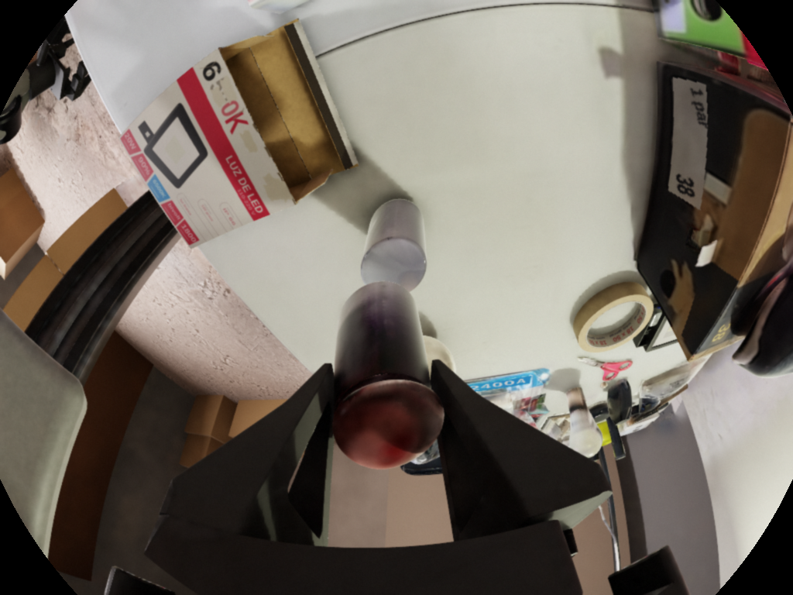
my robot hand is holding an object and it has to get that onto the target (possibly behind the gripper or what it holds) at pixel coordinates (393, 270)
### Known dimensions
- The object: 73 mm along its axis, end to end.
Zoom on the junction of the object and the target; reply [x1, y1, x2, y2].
[190, 170, 570, 550]
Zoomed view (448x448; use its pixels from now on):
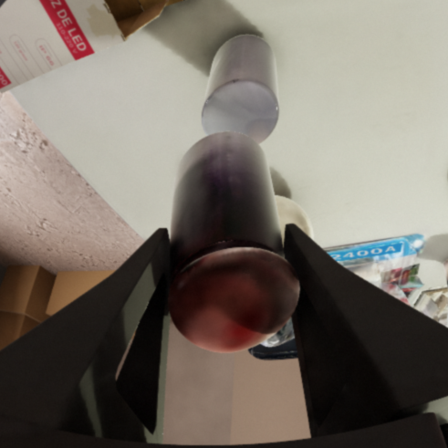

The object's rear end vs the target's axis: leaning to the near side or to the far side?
Near side

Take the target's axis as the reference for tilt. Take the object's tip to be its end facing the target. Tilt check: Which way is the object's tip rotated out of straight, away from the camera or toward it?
The tip is rotated 18° away from the camera.

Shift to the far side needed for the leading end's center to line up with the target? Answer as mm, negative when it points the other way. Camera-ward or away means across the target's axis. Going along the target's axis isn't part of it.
+0.1

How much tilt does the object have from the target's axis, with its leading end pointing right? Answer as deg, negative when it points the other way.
-5

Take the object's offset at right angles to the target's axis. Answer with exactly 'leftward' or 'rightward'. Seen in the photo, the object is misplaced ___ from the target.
leftward

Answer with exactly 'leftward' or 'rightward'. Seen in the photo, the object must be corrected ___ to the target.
rightward

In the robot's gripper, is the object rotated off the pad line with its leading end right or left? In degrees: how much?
Left, 2°

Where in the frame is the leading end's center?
(221, 183)

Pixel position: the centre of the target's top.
(239, 119)

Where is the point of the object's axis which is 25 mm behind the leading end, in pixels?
(223, 220)

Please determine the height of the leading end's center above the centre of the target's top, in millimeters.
42.6 mm

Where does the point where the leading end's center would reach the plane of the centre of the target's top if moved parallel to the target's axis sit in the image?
(227, 118)

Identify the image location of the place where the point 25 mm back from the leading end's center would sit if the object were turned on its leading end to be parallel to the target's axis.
(216, 233)

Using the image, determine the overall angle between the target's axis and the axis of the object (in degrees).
19°
